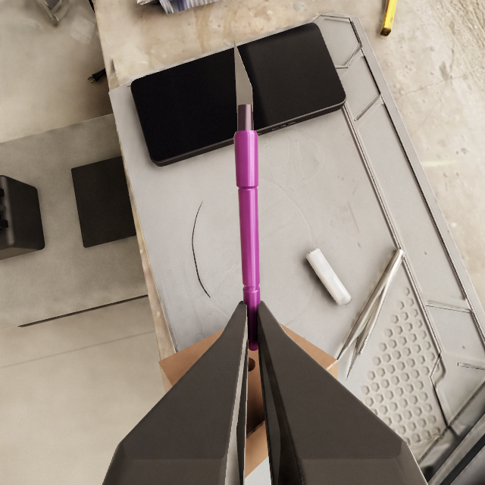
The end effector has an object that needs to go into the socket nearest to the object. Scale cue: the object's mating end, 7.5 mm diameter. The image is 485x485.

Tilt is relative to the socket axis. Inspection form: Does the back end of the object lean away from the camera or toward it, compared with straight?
The back end leans 2° toward the camera.
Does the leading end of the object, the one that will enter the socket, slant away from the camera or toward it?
away
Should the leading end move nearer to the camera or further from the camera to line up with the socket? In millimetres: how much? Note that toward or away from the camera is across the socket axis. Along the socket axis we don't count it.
3 mm further
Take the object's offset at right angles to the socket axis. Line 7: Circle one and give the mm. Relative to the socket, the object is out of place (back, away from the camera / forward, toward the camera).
Forward, toward the camera, 3 mm
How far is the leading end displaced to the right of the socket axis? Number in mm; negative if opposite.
4
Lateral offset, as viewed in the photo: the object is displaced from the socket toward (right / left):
Right
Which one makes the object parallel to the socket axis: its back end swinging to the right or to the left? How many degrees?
1 deg left
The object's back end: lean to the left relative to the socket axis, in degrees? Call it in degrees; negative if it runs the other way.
-1
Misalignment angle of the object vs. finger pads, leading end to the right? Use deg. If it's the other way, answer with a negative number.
1
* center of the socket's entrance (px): x=245, y=364
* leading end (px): x=253, y=346
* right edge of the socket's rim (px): x=255, y=363
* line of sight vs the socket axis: 46 deg
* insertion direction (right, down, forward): [0.07, 0.95, 0.30]
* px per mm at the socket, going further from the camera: 1.5
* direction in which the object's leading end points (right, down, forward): [0.04, 0.94, 0.33]
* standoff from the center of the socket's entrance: 13 mm
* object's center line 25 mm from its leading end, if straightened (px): x=250, y=300
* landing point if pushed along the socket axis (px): x=254, y=368
